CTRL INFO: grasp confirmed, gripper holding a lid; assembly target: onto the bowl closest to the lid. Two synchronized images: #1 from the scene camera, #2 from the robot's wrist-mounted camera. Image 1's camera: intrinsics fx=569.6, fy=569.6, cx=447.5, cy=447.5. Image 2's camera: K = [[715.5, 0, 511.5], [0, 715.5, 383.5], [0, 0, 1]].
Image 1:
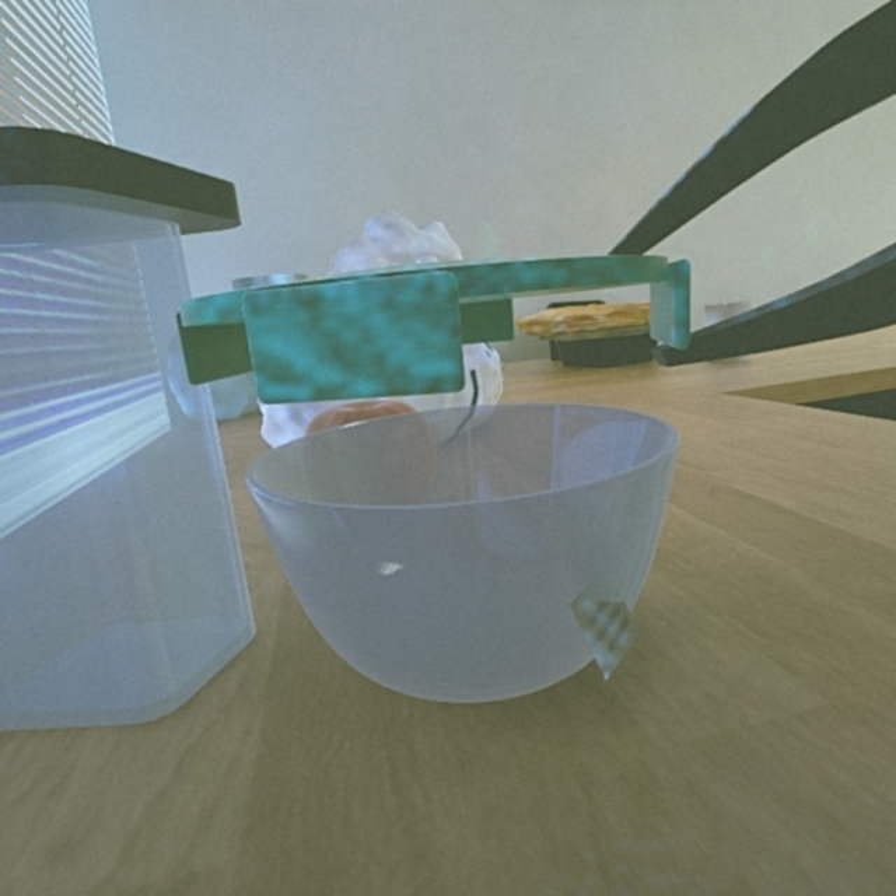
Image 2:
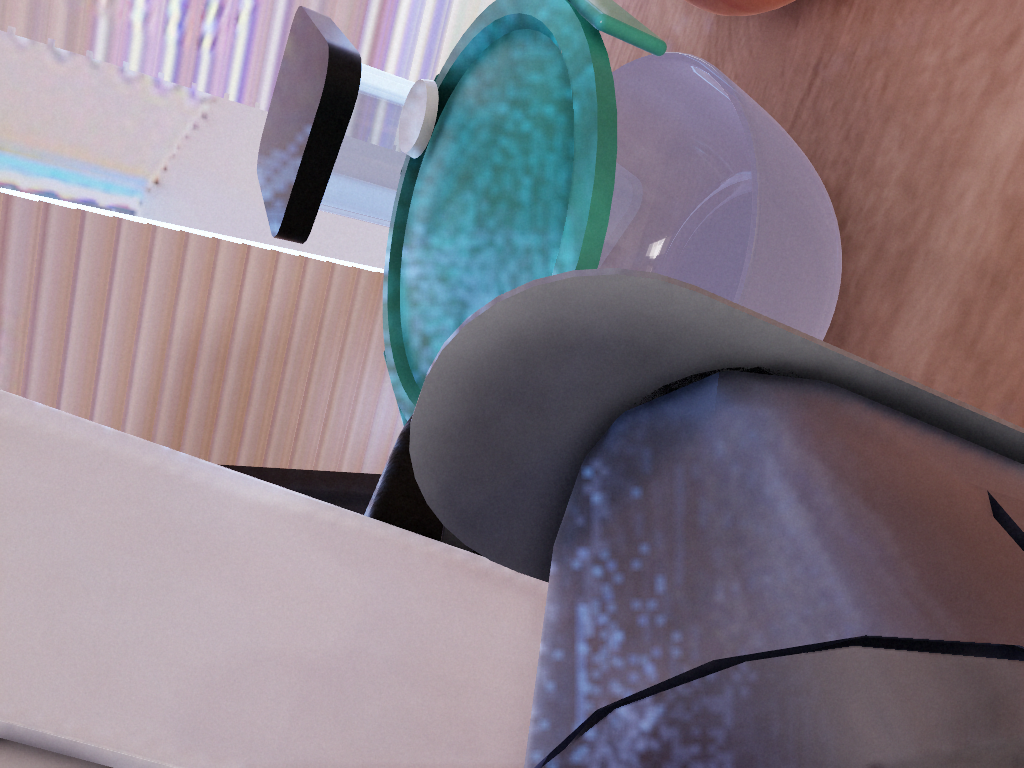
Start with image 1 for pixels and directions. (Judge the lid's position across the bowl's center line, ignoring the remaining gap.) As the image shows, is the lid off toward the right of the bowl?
No

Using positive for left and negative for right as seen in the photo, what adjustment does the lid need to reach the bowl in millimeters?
-6 mm

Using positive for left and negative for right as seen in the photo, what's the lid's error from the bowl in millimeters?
+6 mm

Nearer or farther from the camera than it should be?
nearer
